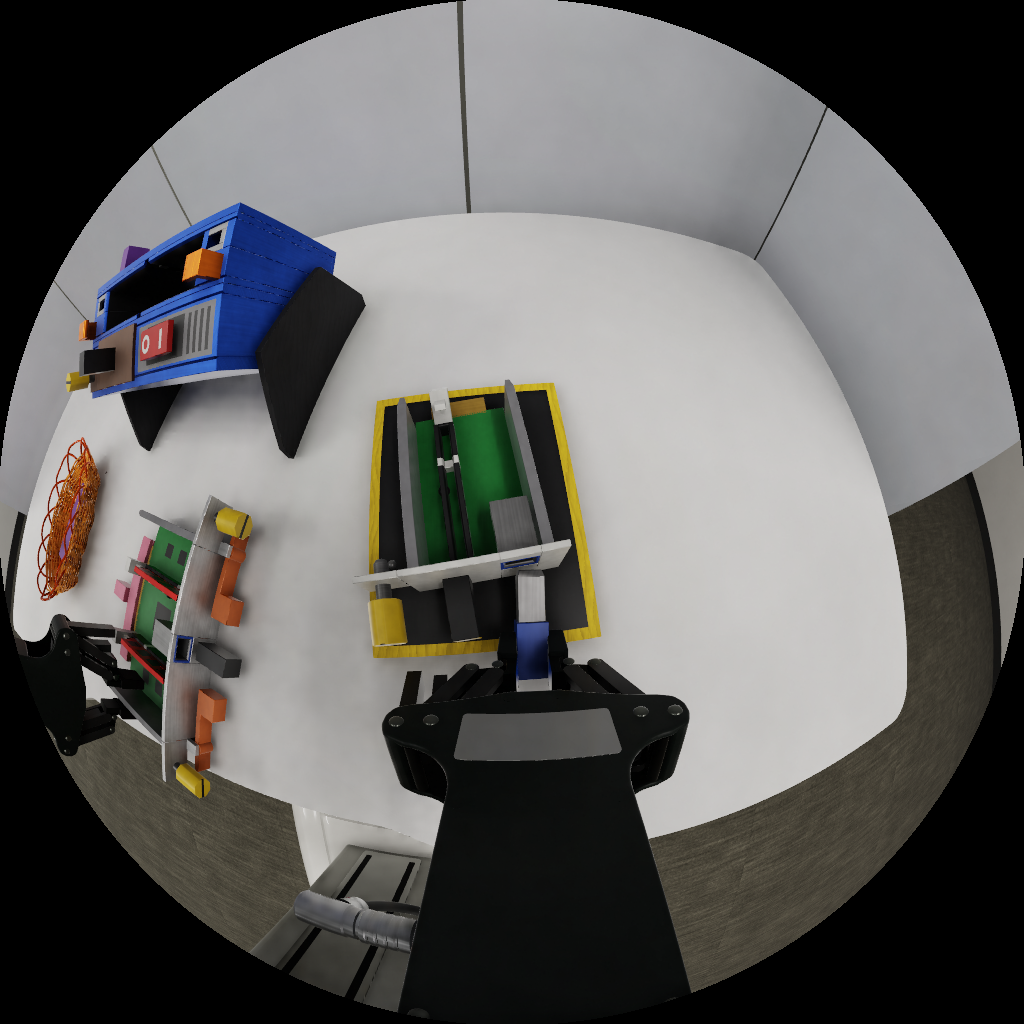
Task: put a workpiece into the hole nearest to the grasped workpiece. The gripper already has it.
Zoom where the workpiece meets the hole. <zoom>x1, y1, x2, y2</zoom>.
<zoom>470, 550, 600, 680</zoom>
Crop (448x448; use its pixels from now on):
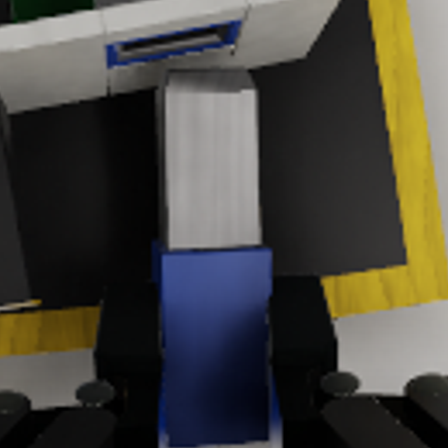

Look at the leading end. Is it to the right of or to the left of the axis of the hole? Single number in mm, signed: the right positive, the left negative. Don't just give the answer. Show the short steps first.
Leading end at [204, 68], hole at [173, 45]
Gap along the axis ≈ 2.5 mm
Pushed straight in, it lands at [200, 49]
Its miss has a component of 26.1 px to the right
Scale that way ≈ 7.86 px/mm
Offset = 26.1 / 7.86 = 3.3 mm
Final answer: 3.3

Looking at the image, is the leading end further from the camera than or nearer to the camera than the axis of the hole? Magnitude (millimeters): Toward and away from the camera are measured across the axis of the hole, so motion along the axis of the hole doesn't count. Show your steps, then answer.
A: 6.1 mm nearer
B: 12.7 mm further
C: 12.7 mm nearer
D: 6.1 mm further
Leading end at [204, 68], hole at [173, 45]
Gap along the axis ≈ 2.5 mm
Pushed straight in, it lands at [200, 49]
Its miss has a component of 10.2 px further from the camera
Scale that way ≈ 1.68 px/mm
Offset = 10.2 / 1.68 = 6.1 mm
Final answer: D

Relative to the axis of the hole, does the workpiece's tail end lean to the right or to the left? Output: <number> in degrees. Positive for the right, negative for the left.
-10

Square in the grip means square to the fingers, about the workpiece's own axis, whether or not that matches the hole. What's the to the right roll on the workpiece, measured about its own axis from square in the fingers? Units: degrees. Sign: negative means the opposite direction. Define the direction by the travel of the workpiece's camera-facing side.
7

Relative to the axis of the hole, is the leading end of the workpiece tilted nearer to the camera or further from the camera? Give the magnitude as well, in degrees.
12° nearer

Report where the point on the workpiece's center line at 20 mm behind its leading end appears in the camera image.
[209, 221]

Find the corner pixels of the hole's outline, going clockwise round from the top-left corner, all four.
[119, 45], [229, 24], [222, 44], [120, 64]

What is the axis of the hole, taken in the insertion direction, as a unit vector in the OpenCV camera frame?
[-0.19, -0.91, 0.36]

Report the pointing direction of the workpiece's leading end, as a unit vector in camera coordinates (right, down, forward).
[-0.03, -0.99, 0.15]

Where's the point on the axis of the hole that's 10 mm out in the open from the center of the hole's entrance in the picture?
[189, 122]

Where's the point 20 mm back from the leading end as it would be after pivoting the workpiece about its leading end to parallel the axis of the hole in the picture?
[237, 218]

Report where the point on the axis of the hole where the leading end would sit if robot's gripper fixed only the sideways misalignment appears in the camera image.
[177, 64]
